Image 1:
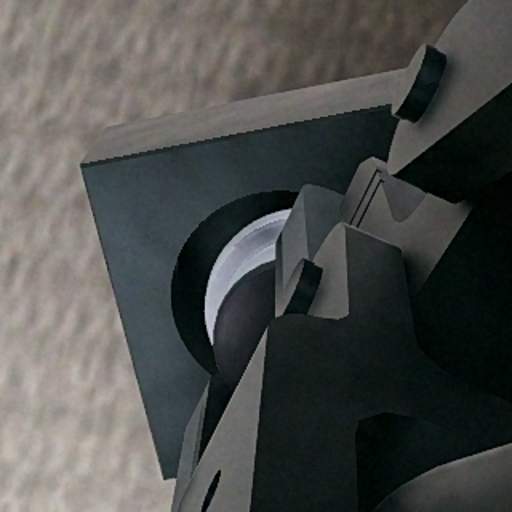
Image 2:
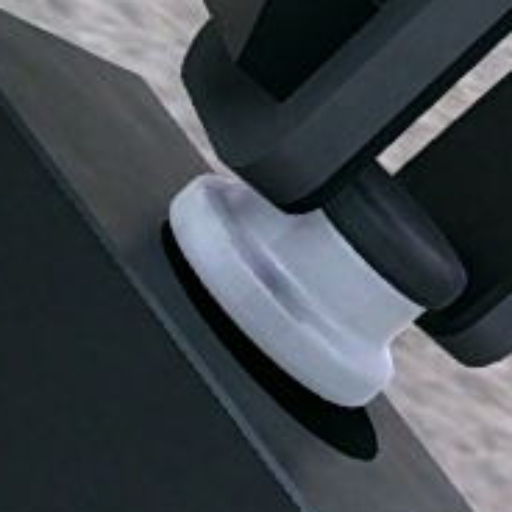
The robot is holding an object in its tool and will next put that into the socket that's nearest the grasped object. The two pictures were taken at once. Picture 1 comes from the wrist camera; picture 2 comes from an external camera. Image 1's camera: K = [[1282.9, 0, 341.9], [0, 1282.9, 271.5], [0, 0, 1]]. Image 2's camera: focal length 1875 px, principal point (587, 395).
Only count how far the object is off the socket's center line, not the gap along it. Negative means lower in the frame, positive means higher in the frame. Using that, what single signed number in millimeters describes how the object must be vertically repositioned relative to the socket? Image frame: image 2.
-2 mm
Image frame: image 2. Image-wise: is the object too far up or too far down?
Too far up
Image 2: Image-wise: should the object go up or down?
Down
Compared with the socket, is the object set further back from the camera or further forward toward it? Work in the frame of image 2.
Further back
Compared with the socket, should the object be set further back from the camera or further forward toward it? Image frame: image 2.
Further forward
